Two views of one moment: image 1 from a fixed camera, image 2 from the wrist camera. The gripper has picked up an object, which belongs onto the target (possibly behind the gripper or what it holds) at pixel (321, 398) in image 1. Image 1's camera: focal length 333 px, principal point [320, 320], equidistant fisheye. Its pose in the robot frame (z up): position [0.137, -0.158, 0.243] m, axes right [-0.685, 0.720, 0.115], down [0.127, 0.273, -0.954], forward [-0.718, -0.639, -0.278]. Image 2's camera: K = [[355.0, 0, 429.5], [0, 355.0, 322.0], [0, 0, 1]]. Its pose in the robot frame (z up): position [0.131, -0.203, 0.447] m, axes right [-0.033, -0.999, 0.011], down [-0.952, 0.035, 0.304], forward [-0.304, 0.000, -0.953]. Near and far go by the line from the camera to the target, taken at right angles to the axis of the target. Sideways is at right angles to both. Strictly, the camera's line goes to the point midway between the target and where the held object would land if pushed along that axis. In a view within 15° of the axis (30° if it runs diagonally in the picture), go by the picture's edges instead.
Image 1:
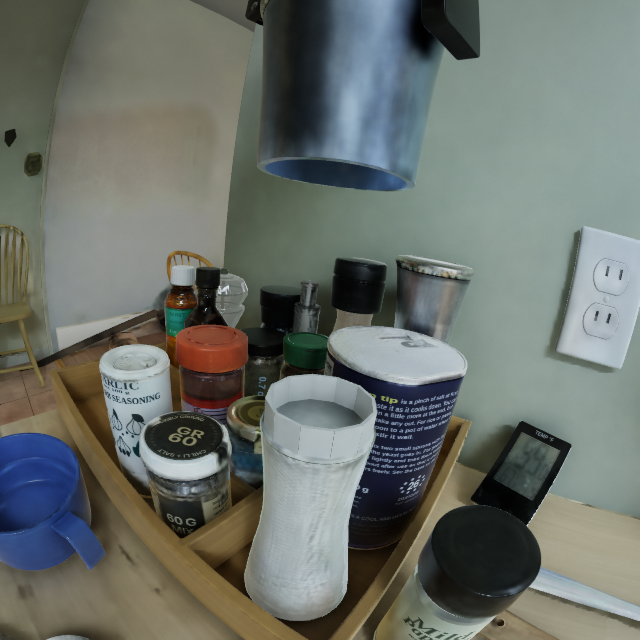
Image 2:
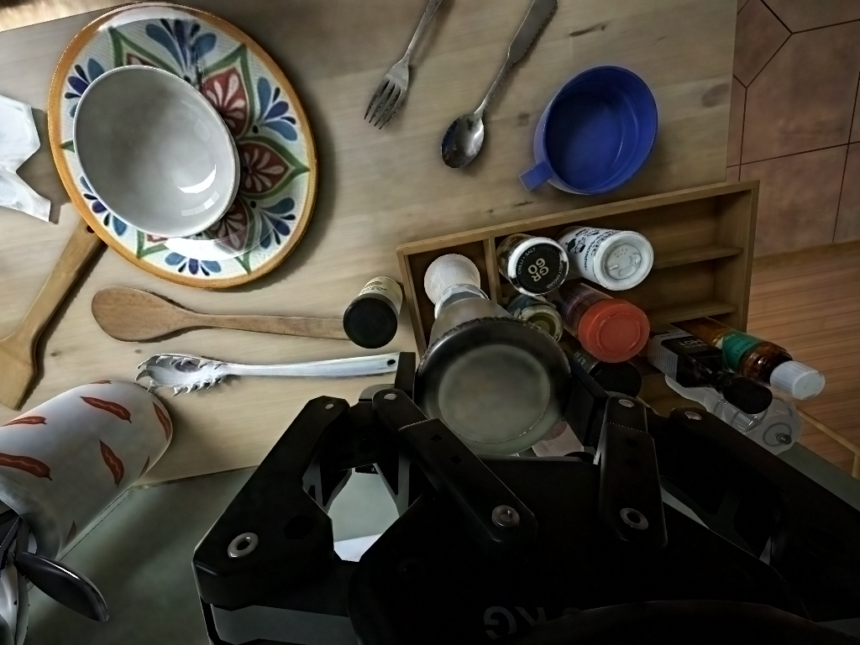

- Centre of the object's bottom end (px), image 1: [335, 176]
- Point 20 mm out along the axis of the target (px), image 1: [328, 351]
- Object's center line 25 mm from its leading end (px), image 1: [345, 102]
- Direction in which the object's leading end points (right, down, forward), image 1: [-0.12, 0.96, 0.26]
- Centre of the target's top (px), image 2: [464, 316]
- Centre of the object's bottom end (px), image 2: [472, 338]
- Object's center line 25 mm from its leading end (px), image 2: [479, 356]
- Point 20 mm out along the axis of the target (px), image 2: [467, 324]
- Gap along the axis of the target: 80.2 mm
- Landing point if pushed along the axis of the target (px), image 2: [459, 302]
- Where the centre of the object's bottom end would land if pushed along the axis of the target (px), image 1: [307, 411]
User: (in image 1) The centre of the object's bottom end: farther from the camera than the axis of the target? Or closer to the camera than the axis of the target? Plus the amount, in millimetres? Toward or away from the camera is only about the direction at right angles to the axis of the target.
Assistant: 11.0 mm closer
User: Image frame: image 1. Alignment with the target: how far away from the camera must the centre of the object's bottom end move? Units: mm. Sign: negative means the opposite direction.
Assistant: +11.0
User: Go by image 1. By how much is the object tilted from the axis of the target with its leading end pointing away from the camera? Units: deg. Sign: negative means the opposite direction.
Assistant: -1
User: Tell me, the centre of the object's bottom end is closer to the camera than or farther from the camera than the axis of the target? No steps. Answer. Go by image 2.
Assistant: Closer
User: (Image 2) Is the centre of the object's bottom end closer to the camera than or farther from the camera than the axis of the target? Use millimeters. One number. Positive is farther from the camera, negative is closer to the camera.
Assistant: -11.9
